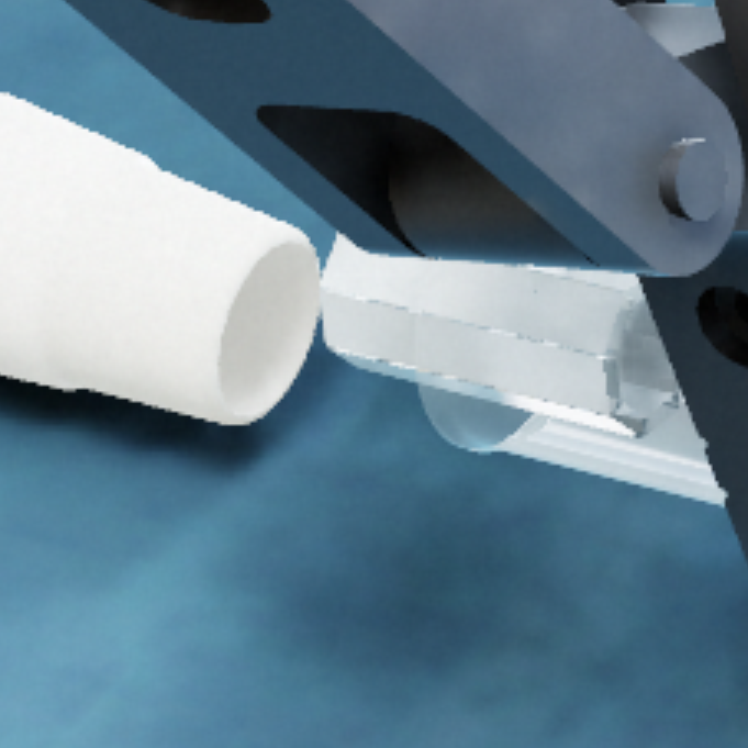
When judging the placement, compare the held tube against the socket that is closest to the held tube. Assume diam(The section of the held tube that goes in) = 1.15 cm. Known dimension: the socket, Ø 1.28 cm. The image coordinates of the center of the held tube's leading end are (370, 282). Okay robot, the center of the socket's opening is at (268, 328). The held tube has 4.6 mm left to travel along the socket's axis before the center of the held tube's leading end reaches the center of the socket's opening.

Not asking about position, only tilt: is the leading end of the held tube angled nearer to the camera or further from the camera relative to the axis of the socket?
Further
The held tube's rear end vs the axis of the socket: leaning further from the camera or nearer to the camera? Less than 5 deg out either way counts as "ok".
Nearer
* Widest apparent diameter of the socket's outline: 182 px
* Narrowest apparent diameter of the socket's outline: 86 px
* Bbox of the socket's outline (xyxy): [217, 241, 318, 416]
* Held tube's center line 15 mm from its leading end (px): (543, 323)
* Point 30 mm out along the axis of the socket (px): (632, 453)
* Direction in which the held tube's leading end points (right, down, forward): [-0.81, -0.19, 0.55]
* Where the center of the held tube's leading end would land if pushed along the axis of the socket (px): (315, 263)
